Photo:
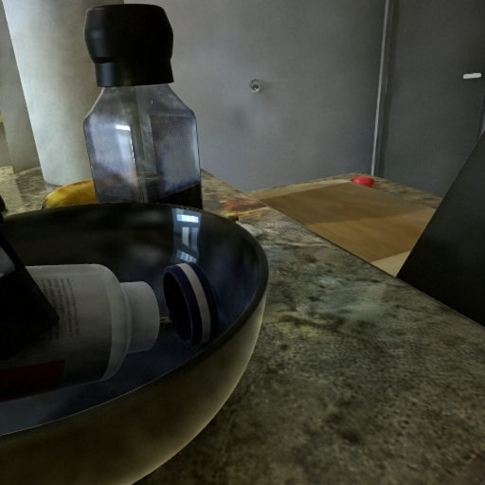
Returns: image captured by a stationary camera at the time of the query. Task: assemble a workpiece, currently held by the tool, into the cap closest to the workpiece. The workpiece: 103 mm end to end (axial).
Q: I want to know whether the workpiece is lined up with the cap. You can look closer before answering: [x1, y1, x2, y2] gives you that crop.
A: [20, 200, 250, 430]
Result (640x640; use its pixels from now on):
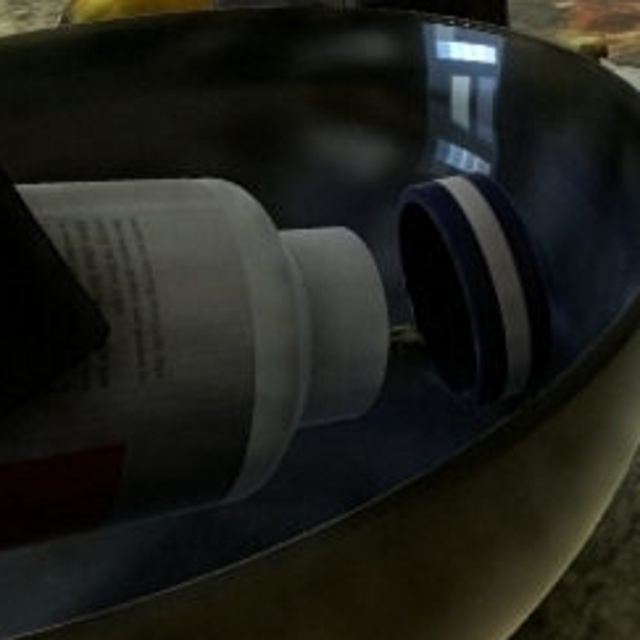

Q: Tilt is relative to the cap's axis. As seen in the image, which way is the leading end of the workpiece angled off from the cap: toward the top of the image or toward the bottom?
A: bottom

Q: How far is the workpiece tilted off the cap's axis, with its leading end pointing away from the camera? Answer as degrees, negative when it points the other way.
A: +16

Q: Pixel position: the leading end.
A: [342, 321]

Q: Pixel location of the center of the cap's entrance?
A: [435, 299]

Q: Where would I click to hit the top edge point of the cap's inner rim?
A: [407, 201]

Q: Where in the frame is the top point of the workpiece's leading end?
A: [330, 228]

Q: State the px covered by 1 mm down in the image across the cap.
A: 5.9

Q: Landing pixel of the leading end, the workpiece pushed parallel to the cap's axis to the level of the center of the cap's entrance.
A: [431, 293]

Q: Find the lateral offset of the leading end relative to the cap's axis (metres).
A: 0.0019 m
